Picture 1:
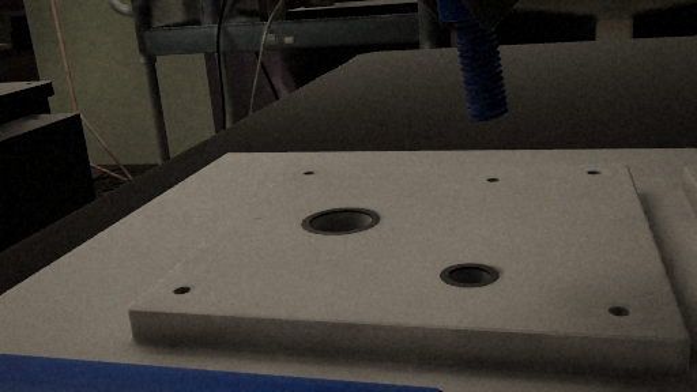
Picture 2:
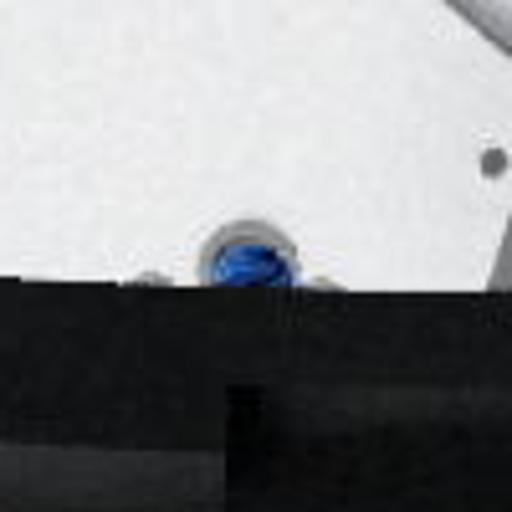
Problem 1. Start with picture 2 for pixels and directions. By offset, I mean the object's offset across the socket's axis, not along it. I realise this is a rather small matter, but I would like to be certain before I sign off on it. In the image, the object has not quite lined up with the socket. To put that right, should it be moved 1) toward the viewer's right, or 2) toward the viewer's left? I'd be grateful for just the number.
2

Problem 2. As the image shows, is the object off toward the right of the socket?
Yes

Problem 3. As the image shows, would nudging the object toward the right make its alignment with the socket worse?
Yes

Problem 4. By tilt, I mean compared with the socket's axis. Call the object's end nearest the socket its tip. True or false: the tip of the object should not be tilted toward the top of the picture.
True

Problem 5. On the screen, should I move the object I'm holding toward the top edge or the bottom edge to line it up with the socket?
bottom

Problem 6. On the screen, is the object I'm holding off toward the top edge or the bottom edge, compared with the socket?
top

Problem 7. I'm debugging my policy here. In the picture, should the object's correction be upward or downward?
Downward
